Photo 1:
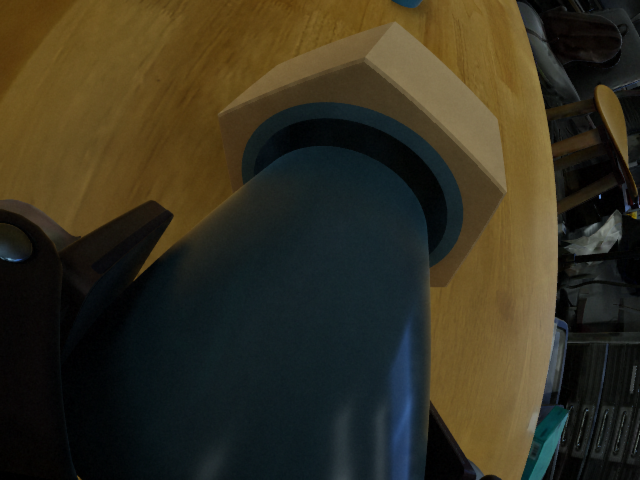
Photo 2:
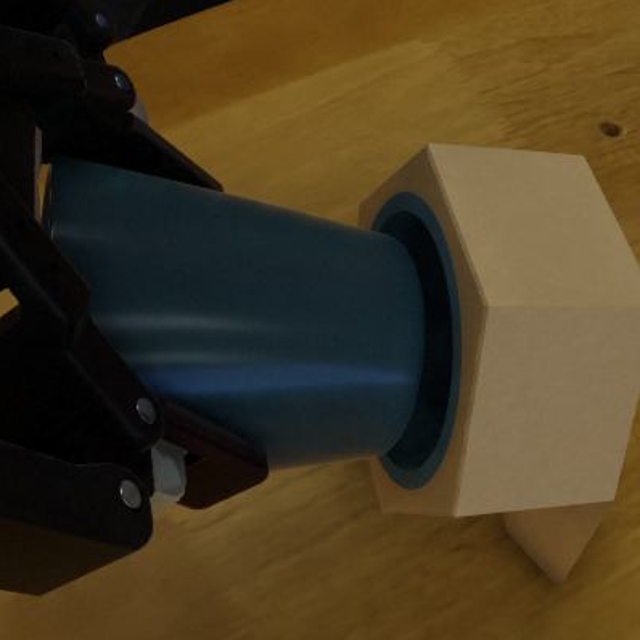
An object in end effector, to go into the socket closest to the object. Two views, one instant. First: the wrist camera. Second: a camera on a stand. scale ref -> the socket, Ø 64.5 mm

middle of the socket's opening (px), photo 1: (344, 208)
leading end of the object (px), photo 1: (338, 222)
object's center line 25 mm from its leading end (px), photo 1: (311, 283)
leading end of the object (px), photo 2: (380, 346)
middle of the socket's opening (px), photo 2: (400, 341)
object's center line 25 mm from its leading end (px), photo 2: (284, 340)
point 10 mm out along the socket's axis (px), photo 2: (362, 342)
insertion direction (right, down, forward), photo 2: [0.91, -0.08, 0.40]
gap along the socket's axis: 4.9 mm
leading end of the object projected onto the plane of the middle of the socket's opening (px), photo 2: (399, 345)
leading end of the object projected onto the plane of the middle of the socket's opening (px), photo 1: (343, 211)

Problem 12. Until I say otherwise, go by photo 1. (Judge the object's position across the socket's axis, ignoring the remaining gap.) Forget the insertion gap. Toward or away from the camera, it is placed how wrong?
Too far away from the camera

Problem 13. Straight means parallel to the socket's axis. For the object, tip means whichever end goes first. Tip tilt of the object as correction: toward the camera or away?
As correction, the tip should be tilted 6° toward the camera.

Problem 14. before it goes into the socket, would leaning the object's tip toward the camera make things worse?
no
